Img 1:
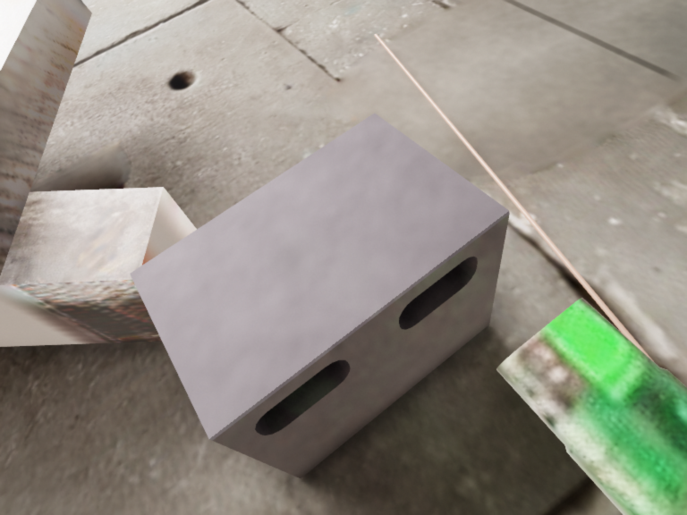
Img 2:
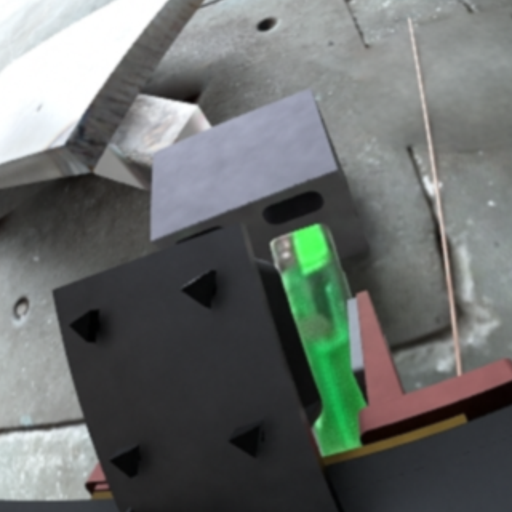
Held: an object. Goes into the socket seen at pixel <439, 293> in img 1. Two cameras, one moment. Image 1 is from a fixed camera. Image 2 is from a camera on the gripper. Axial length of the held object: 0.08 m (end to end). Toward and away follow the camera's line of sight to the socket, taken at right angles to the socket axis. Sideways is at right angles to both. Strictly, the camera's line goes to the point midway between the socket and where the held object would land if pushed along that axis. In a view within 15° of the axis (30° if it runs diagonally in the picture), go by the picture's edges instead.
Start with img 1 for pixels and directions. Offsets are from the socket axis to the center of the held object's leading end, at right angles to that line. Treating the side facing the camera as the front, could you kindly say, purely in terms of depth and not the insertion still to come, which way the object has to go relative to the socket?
Toward the back
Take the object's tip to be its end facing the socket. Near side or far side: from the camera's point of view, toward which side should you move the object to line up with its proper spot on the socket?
Far side
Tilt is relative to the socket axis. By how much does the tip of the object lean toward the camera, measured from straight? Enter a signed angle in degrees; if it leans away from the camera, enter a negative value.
6°
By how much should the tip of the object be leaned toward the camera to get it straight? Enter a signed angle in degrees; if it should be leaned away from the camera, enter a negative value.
-6°
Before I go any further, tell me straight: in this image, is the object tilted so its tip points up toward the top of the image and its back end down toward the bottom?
Yes
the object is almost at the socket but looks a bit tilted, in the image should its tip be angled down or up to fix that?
its tip should be angled down.
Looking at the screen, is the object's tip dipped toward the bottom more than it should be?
No
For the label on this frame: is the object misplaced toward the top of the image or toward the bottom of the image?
Top
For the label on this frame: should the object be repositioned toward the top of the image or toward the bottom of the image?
Bottom
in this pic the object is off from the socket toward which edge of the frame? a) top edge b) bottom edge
a
